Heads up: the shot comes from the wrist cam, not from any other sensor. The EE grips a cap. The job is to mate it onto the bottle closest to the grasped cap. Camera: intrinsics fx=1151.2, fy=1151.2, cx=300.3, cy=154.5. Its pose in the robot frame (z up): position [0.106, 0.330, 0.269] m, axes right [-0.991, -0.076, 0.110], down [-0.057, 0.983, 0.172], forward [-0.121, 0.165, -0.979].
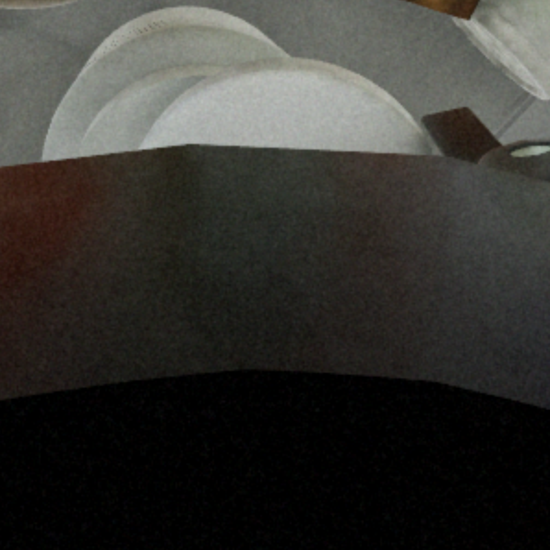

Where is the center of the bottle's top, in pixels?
x=201, y=210
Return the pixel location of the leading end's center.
x=285, y=215
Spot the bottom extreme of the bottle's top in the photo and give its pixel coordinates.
x=203, y=341
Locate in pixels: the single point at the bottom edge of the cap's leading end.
x=286, y=366
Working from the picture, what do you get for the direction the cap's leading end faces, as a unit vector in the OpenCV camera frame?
[0.00, -0.19, 0.98]
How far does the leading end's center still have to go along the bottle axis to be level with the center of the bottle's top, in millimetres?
Hard to tell from nearly end-on: probably 1 to 19 mm. A look from the side would help.
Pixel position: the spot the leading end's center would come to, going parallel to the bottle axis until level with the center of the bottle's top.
x=283, y=209
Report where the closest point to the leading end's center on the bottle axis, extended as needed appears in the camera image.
x=201, y=216
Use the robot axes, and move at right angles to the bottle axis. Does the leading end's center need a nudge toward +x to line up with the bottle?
Yes
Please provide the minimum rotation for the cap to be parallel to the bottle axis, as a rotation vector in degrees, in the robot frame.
[1, -6, 0]
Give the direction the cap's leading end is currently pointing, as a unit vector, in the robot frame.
[-0.11, -0.02, -0.99]
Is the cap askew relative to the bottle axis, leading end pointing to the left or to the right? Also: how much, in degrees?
Right, 6.2°
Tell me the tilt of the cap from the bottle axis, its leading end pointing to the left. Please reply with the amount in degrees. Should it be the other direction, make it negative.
-6.2
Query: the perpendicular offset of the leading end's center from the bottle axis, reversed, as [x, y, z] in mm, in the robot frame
[12.3, 0.8, 0.0]
